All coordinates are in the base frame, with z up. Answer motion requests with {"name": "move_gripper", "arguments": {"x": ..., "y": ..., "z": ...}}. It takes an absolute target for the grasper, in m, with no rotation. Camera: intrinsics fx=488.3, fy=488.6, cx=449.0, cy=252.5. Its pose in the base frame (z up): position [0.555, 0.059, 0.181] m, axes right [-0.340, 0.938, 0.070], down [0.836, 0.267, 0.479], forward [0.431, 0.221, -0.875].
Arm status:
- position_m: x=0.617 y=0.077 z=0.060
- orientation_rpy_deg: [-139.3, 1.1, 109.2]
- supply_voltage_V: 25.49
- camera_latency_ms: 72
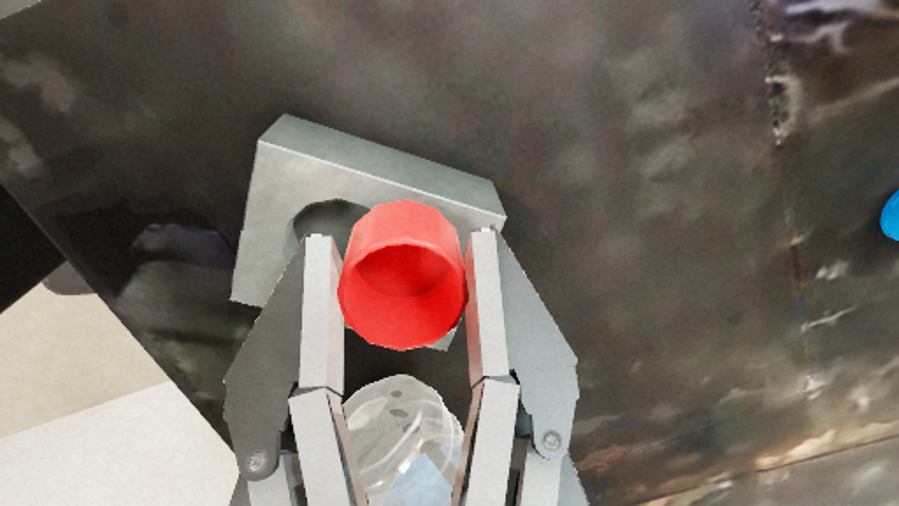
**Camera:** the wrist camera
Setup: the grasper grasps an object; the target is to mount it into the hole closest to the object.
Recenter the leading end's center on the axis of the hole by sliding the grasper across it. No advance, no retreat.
{"name": "move_gripper", "arguments": {"x": 0.627, "y": 0.057, "z": 0.060}}

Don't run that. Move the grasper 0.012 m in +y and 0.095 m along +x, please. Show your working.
Now at x=0.617 y=0.077 z=0.060
Move by x=0.095 y=0.012 z=0.000
x: 0.617 + 0.095 = 0.712
y: 0.077 + 0.012 = 0.089
z: 0.060 + 0.000 = 0.060
Answer: {"name": "move_gripper", "arguments": {"x": 0.712, "y": 0.089, "z": 0.060}}
